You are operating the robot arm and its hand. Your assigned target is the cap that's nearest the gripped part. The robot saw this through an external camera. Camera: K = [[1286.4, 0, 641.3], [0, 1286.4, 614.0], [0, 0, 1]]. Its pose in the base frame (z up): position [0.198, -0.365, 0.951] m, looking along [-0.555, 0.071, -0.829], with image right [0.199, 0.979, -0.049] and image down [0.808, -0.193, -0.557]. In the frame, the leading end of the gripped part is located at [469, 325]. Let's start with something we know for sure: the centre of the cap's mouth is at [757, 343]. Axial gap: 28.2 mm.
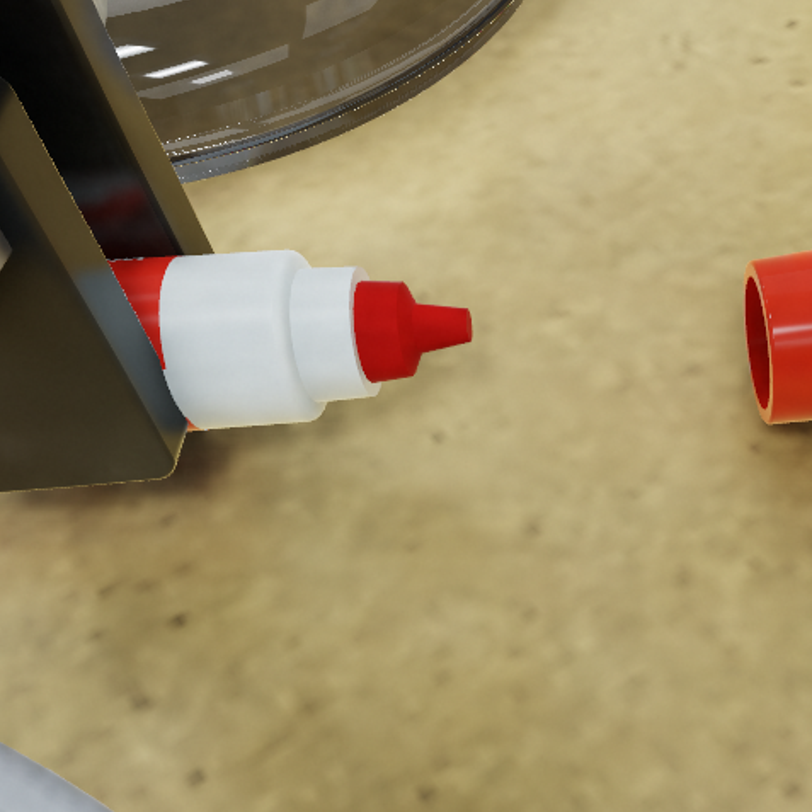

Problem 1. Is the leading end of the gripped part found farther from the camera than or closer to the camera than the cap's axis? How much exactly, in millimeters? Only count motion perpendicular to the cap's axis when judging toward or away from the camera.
closer, 4 mm
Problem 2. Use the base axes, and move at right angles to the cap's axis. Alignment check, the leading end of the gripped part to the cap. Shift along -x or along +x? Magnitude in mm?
+x, 1 mm
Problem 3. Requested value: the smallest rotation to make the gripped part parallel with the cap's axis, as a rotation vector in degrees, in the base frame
[-2, 0, 7]
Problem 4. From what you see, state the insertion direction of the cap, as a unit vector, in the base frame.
[0.06, 1.00, 0.00]
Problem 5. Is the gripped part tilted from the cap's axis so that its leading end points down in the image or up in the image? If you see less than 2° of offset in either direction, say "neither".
down
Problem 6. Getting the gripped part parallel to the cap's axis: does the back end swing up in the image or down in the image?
down
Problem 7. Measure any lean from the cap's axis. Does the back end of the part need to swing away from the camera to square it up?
No
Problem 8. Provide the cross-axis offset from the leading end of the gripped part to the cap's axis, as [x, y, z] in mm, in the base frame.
[1.0, -0.1, -6.5]
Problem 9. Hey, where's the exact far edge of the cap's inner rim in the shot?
[747, 343]
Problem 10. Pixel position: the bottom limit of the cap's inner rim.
[764, 410]
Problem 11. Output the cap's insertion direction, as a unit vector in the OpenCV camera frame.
[0.99, -0.14, 0.04]
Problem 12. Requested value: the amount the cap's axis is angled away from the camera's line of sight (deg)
81.2°
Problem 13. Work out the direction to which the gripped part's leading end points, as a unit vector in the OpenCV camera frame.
[1.00, -0.06, -0.05]
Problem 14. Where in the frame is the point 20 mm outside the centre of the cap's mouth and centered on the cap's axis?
[561, 369]
